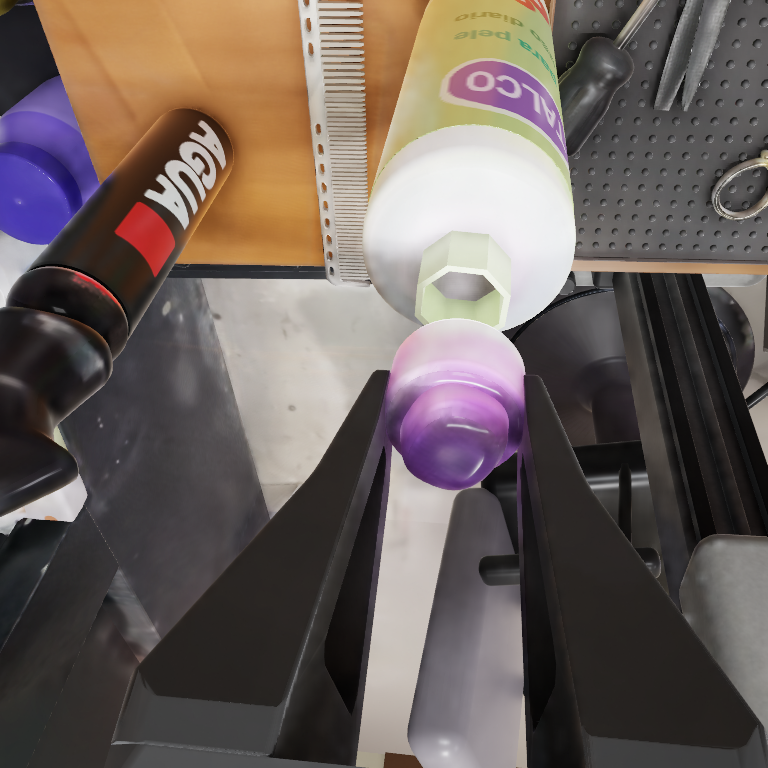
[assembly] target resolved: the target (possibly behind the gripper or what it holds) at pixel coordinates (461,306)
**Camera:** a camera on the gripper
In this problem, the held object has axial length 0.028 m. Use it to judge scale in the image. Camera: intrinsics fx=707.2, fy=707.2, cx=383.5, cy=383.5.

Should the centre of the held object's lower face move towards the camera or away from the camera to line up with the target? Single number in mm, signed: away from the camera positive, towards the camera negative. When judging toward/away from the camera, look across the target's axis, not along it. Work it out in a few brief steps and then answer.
Leading end at (458, 373), target at (461, 306)
Gap along the axis ≈ 19.6 mm
Pushed straight on, it lands at (462, 315)
Its miss has a component of 9.1 px away from the camera
Scale that way ≈ 3.52 px/mm
Offset = 9.1 / 3.52 = 2.6 mm
Answer: -2.6
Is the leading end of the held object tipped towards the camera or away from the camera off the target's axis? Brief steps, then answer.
If it were straight, the held object would be seen about 42° from end-on
It's seen about 35° from end-on
Its rear end leans 42 - 35 = 7° towards the camera, so its leading end points away from the camera
Answer: Away
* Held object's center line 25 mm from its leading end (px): (450, 452)
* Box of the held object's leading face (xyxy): [392, 315, 524, 424]
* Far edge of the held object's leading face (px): (453, 424)
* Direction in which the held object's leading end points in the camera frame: [0.14, -0.58, 0.80]
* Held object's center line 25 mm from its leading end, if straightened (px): (450, 464)
